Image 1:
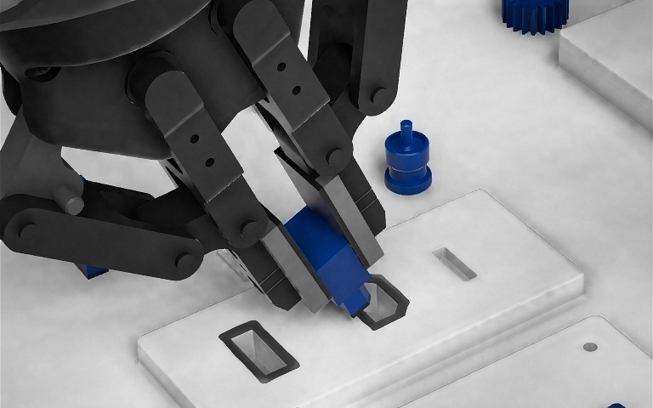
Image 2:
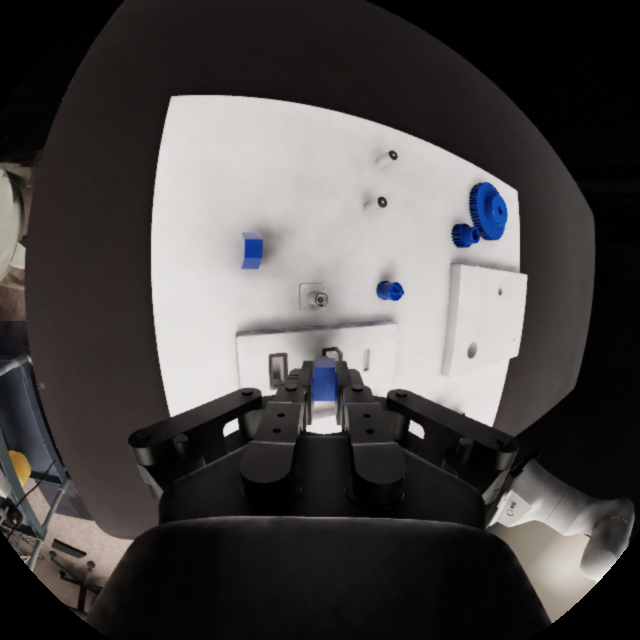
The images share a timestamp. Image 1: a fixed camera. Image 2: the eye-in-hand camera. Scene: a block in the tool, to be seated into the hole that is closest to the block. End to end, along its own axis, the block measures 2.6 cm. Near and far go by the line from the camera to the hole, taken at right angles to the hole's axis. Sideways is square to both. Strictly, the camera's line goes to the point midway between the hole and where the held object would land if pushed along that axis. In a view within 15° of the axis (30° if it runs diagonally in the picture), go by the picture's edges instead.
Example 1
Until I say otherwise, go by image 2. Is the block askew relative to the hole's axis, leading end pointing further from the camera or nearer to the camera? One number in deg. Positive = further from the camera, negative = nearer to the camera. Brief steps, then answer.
Leading end at (324, 368)
20 mm back along its center line: (324, 380)
If it were straight, that would be at (338, 379)
The difference has a component of 8.3 px nearer to the camera
At about 1.44 px/mm, that's 8.3 / 1.44 = 5.8 mm
Its tail end leans asin(5.8 / 20) = 17° that way, so its leading end points further from the camera
Answer: 17

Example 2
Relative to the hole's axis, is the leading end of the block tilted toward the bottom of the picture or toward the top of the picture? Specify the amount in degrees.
Up, 15°

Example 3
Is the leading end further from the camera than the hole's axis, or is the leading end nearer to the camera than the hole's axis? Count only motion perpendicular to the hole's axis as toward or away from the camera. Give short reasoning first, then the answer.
Image 2: leading end at (324, 368), hole at (332, 364)
Image 1: leading end at (347, 294), hole at (372, 298)
Let g be the gap along the axis, d the offset away from image 2's camera, and s the offset downward in image 2
s ≈ 5.1 mm
In image 2 it looks -2.3 mm out along the axis: 0.52 g + 0.85 d - 0.02 s = -2.3
In image 1 it looks 1.6 mm out along the axis: 0.77 g - 0.12 d - 0.62 s = 1.6
Solving: g = 5.3 mm, d = -5.8 mm
Answer: Nearer
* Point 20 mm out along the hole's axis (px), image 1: (369, 241)
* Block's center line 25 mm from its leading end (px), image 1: (312, 240)
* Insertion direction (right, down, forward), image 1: [0.05, 0.80, 0.60]
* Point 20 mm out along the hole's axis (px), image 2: (346, 374)
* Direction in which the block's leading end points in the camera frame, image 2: [0.03, -0.18, 0.98]
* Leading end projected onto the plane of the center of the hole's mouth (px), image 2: (321, 365)
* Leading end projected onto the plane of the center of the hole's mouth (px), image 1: (348, 308)
